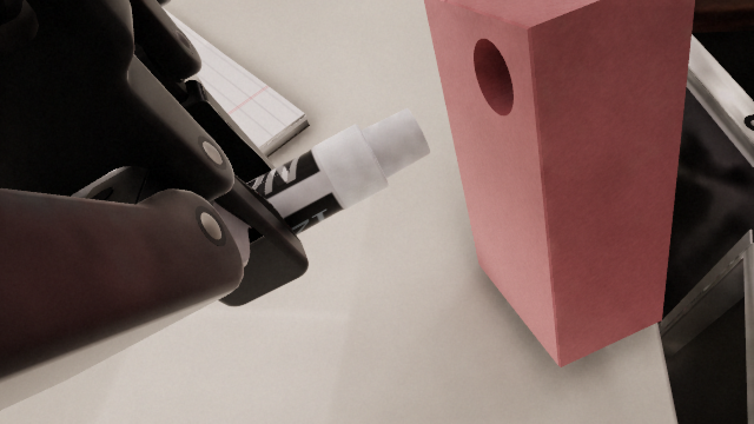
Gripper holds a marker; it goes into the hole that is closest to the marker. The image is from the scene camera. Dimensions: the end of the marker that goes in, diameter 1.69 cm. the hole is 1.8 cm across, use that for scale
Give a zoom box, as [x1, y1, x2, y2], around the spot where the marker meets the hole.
[260, 0, 590, 330]
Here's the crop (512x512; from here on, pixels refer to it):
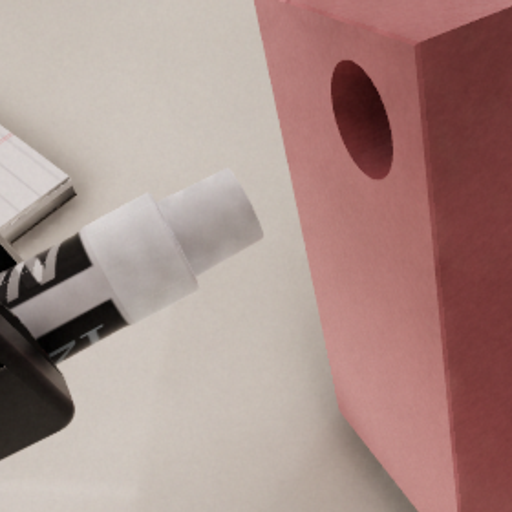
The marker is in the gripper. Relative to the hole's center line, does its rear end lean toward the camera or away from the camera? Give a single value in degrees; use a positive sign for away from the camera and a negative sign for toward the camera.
6.4
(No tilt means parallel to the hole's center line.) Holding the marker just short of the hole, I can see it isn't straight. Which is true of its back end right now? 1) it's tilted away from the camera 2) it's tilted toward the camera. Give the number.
1
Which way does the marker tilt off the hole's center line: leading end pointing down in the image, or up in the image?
Up
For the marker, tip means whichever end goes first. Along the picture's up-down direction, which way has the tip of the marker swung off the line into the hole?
Upward
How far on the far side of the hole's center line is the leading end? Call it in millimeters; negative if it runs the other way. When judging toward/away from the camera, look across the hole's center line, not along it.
6
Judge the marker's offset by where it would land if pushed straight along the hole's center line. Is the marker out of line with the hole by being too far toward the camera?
No
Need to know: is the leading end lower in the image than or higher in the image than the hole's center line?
Lower
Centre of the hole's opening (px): (360, 121)
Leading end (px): (245, 203)
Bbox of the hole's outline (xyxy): [331, 60, 393, 180]
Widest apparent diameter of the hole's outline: 125 px
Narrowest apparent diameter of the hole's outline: 51 px
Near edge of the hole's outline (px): (385, 109)
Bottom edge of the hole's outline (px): (380, 179)
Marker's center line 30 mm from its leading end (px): (73, 295)
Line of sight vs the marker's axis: 83.4°
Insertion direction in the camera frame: [0.92, -0.38, 0.09]
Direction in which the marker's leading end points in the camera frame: [0.88, -0.47, -0.04]
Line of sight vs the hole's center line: 66.9°
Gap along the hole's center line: 19 mm
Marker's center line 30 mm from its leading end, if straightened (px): (62, 277)
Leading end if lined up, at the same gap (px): (242, 168)
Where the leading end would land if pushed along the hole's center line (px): (357, 158)
